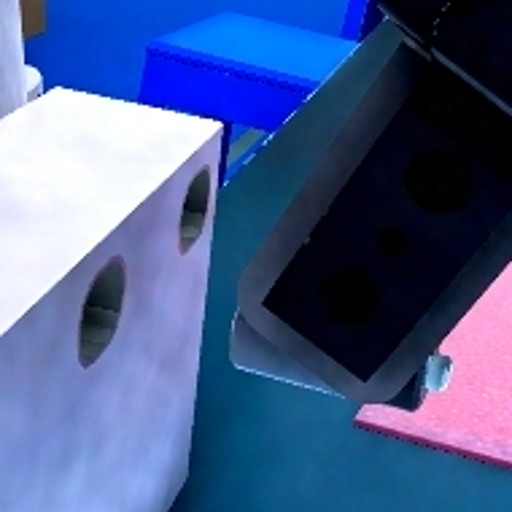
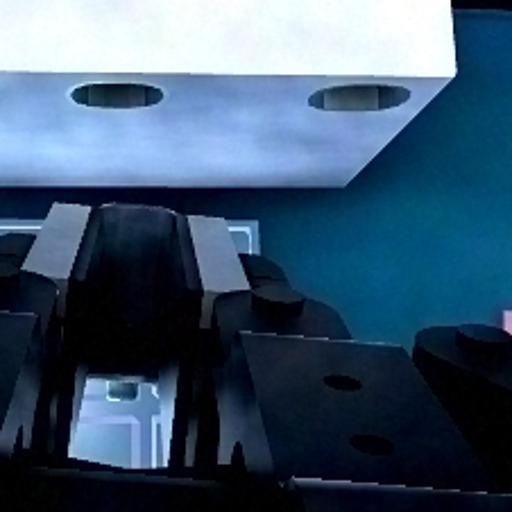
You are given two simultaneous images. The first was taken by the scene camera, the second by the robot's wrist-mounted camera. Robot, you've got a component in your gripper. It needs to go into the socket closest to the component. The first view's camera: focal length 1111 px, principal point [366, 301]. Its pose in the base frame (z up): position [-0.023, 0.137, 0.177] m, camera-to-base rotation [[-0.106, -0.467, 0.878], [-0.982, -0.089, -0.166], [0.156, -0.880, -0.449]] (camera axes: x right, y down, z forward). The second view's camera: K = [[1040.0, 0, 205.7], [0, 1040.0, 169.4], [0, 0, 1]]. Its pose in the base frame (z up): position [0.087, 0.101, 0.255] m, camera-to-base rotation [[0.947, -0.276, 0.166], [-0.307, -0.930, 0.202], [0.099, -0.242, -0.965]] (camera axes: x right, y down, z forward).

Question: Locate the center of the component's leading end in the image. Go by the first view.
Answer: [246, 321]
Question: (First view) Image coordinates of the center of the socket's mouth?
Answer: [102, 310]
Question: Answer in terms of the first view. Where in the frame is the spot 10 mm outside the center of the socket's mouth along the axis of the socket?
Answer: [178, 328]
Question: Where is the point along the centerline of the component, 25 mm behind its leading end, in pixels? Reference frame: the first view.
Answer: [437, 372]
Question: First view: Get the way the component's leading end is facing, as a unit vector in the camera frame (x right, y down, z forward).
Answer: [-0.95, -0.25, 0.19]
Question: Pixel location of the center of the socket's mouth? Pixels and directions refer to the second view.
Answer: [117, 96]
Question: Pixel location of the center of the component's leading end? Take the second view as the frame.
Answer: [138, 211]
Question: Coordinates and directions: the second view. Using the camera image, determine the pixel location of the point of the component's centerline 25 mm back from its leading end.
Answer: [121, 390]
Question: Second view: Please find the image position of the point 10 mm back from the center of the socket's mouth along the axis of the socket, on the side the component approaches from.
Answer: [117, 161]
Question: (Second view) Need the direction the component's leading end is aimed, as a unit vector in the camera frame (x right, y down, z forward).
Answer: [0.07, -0.96, 0.26]
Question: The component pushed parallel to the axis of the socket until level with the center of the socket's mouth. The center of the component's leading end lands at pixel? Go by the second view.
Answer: [137, 93]
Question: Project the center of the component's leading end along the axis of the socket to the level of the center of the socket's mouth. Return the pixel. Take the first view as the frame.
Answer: [112, 290]
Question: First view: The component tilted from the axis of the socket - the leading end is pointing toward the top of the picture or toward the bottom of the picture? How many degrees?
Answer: Up, 2 degrees
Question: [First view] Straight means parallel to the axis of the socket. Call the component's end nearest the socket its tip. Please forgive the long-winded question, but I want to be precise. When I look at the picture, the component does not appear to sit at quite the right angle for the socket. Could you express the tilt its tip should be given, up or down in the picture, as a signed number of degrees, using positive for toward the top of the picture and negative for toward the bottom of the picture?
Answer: -2°
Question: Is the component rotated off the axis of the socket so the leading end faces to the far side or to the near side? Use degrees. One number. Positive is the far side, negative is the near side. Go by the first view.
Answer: 5
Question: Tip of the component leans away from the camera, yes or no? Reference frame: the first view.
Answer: Yes
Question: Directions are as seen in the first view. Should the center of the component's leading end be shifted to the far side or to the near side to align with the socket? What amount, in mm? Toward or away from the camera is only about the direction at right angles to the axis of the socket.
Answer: Near side, 1.7 mm
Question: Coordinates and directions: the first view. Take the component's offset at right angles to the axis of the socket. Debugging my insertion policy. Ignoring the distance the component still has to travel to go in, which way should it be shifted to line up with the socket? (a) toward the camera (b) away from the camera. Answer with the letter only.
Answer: a
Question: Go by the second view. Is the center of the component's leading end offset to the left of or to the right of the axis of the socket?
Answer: Right
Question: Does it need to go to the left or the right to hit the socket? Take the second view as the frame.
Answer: left
